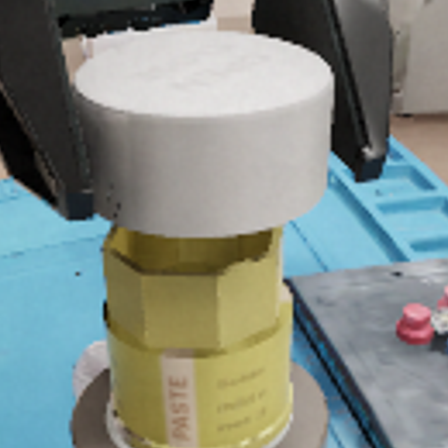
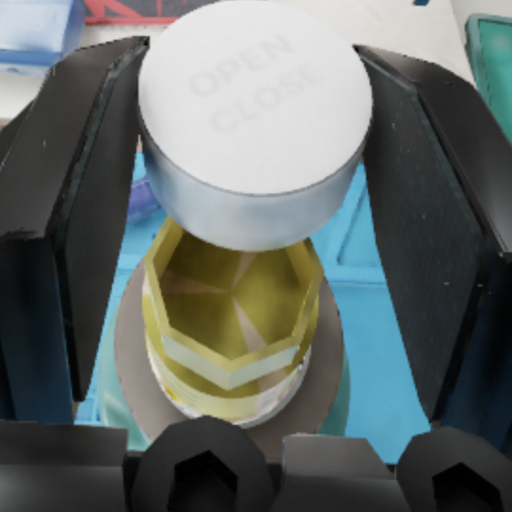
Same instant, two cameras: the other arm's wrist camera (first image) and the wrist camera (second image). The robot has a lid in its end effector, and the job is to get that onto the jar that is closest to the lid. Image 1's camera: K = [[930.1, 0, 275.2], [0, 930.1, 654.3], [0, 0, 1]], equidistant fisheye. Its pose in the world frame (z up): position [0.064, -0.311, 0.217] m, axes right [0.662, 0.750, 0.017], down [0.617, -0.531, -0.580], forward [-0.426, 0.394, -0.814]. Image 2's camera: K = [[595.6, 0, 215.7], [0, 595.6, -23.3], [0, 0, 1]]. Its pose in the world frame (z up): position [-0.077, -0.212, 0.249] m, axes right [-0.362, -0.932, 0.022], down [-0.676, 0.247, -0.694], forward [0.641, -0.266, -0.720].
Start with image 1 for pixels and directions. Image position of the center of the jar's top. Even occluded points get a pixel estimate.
[194, 231]
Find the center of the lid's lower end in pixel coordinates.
[204, 178]
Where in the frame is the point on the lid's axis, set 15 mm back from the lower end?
[202, 82]
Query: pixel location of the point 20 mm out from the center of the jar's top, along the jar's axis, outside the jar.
[190, 120]
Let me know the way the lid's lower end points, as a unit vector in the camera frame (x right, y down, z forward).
[-0.03, 0.56, 0.83]
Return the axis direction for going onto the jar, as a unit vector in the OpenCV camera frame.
[-0.02, 0.58, 0.81]
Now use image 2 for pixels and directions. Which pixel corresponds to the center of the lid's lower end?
[248, 144]
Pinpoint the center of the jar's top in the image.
[233, 265]
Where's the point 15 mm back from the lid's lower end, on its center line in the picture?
[253, 91]
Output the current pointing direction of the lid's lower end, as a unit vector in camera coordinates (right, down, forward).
[-0.02, 0.72, 0.70]
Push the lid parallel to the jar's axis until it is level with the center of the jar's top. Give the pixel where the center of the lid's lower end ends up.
[242, 187]
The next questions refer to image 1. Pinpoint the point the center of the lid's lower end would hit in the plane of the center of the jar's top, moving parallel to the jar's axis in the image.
[207, 272]
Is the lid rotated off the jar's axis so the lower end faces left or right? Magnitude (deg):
left, 0.7 deg
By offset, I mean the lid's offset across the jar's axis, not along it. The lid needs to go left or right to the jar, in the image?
Left
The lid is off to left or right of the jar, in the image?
Right
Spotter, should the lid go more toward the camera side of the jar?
No
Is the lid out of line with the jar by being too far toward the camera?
Yes
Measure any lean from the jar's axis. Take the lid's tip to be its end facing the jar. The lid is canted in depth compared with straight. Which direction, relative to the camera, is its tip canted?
Away from the camera
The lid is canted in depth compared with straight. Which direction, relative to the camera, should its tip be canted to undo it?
Toward the camera
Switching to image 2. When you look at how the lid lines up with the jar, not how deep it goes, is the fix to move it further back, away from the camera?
No
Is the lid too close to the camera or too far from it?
Too far
